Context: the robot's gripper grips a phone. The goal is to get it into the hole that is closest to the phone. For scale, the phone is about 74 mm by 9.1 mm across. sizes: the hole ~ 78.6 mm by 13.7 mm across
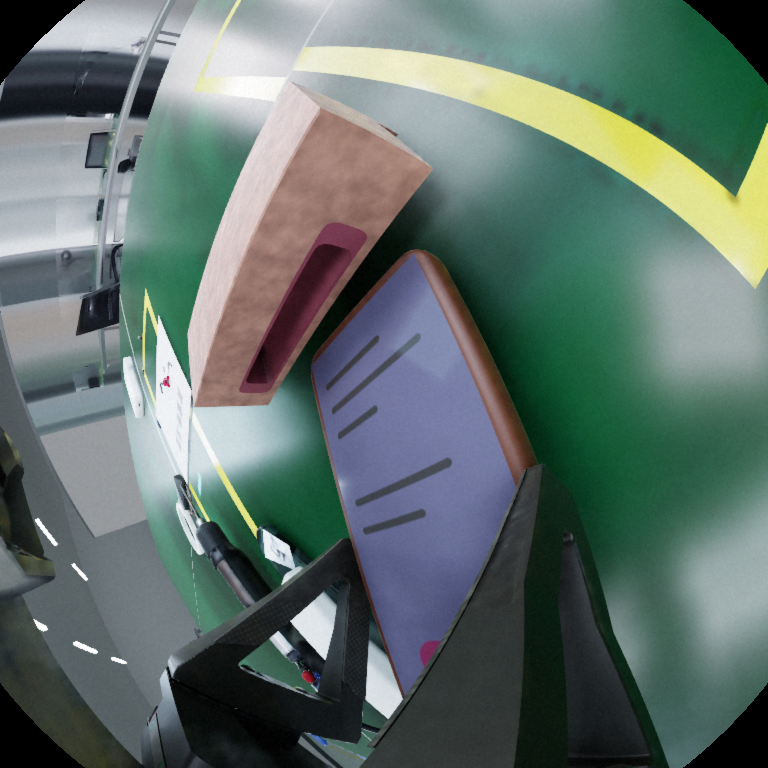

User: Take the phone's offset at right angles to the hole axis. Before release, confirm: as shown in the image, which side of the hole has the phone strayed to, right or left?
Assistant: Right
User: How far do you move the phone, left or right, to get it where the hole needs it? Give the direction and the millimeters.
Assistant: 27.9 mm left
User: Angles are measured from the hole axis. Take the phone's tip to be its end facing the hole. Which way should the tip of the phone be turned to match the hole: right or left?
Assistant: Left
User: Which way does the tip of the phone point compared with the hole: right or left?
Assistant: Right
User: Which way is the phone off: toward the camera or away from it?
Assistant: Toward the camera, 1.6 mm.
